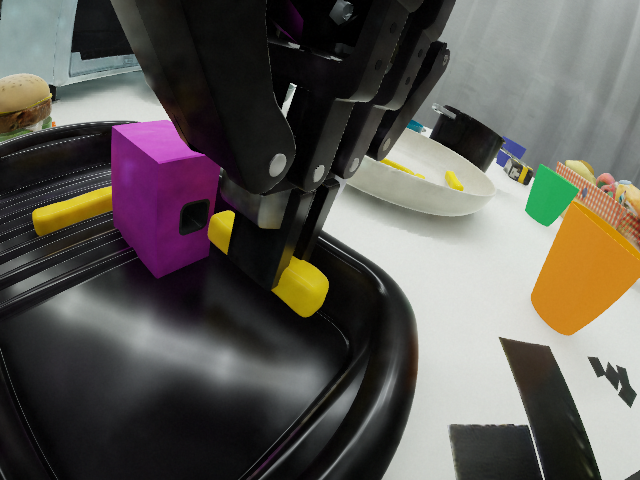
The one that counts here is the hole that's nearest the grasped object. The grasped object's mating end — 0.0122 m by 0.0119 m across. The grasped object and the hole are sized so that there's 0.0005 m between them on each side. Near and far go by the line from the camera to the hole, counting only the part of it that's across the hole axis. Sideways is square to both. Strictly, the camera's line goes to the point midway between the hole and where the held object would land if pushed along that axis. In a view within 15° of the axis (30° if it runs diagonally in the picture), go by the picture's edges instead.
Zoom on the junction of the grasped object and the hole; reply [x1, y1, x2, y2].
[170, 160, 270, 260]
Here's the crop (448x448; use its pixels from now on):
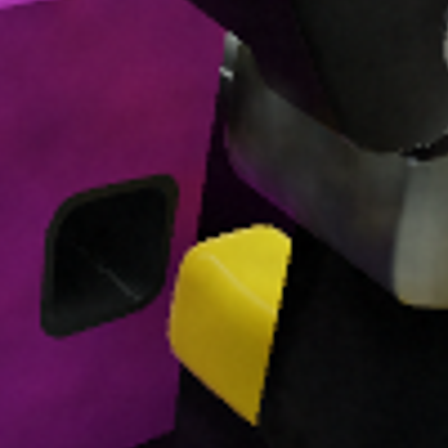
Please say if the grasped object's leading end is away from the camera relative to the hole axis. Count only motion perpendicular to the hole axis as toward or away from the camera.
Yes
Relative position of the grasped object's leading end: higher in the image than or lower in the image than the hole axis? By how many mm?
4 mm higher
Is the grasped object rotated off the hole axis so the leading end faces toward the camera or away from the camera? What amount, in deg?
0.5 degrees toward
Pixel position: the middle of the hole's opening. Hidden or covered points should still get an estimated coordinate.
(109, 255)
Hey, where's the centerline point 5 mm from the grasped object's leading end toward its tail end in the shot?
(241, 303)
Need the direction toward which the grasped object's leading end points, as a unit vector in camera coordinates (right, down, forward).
[-0.79, -0.51, 0.34]
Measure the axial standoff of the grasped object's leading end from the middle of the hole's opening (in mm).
10
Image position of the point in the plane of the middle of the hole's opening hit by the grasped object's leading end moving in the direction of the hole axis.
(142, 225)
